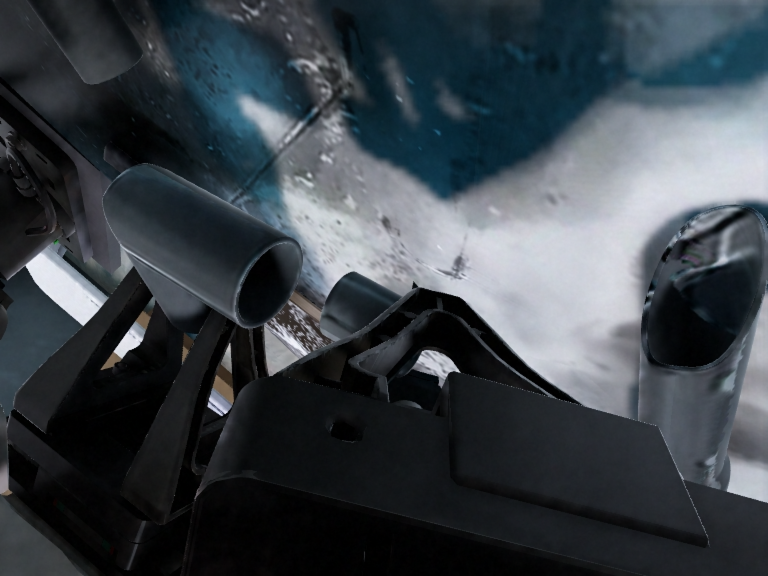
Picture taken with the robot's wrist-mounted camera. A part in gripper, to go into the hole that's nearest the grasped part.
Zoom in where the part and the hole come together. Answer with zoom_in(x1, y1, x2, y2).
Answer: zoom_in(190, 150, 390, 350)
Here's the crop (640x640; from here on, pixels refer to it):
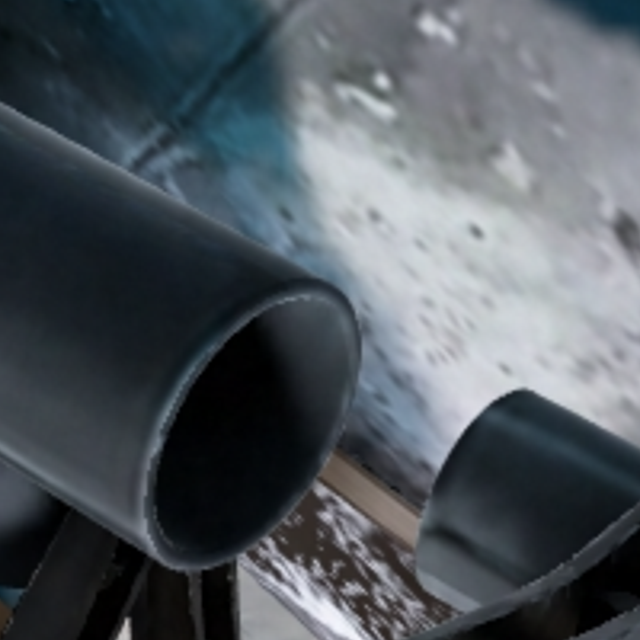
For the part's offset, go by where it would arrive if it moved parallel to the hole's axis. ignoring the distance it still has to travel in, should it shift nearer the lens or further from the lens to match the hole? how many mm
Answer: nearer the lens, 4.7 mm
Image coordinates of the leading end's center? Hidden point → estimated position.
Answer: x=475, y=488
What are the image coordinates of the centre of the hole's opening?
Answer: x=258, y=428
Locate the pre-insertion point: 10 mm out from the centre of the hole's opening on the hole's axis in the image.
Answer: x=349, y=482
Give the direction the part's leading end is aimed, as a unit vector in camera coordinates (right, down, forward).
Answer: [-0.83, -0.44, 0.35]
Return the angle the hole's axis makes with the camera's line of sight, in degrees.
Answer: 60 degrees
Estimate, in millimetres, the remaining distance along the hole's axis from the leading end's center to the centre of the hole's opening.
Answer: 18.1 mm
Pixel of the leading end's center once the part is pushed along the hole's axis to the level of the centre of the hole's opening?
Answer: x=311, y=393
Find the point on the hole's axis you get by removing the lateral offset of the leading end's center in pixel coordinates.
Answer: x=425, y=527
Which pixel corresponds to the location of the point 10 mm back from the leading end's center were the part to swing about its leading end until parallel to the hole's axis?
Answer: x=572, y=543
